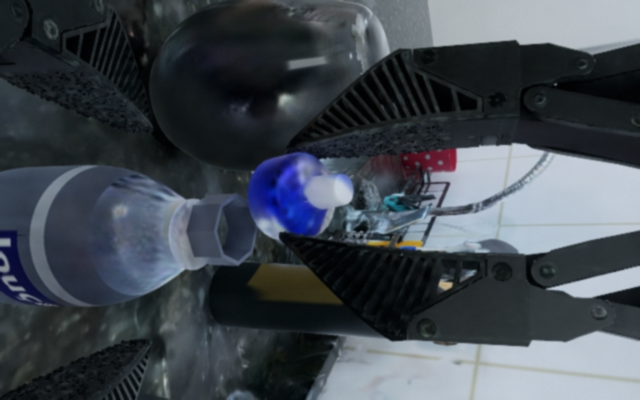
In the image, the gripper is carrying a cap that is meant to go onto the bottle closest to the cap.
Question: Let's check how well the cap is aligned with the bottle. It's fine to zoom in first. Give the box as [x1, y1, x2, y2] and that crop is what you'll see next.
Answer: [150, 130, 360, 340]
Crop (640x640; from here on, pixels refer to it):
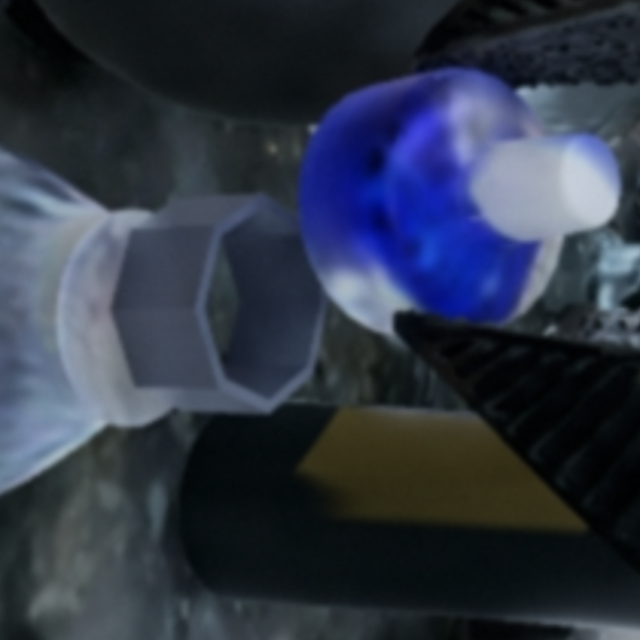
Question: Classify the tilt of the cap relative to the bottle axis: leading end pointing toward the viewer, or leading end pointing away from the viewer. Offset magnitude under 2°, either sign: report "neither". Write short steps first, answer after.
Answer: If it were straight, the cap would be seen about 59° from end-on
It's seen about 43° from end-on
Its back end leans 59 - 43 = 16° toward the viewer, so its leading end points away from the viewer
Final answer: Away
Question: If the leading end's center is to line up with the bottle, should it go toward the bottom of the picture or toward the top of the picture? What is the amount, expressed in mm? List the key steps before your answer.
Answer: Leading end at (393, 210), bottle at (266, 303)
Gap along the axis ≈ 8.0 mm
Pushed straight on, it lands at (337, 212)
Its miss has a component of 88.1 px toward the top of the picture
Scale that way ≈ 8.52 px/mm
Offset = 88.1 / 8.52 = 10.3 mm
Final answer: Down, 10.3 mm
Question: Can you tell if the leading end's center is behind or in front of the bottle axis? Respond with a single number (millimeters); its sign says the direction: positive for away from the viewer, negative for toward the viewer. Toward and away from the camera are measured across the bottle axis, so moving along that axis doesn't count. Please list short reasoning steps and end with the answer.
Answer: Leading end at (393, 210), bottle at (266, 303)
Gap along the axis ≈ 8.0 mm
Pushed straight on, it lands at (337, 212)
Its miss has a component of 73.6 px away from the viewer
Scale that way ≈ 4.96 px/mm
Offset = 73.6 / 4.96 = 14.8 mm
Final answer: +14.8
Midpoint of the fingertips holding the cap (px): (399, 202)
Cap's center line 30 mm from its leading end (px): (586, 180)
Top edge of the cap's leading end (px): (384, 86)
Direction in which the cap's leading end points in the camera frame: [-0.74, 0.10, 0.66]
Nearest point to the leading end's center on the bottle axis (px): (325, 302)
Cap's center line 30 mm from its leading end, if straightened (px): (625, 199)
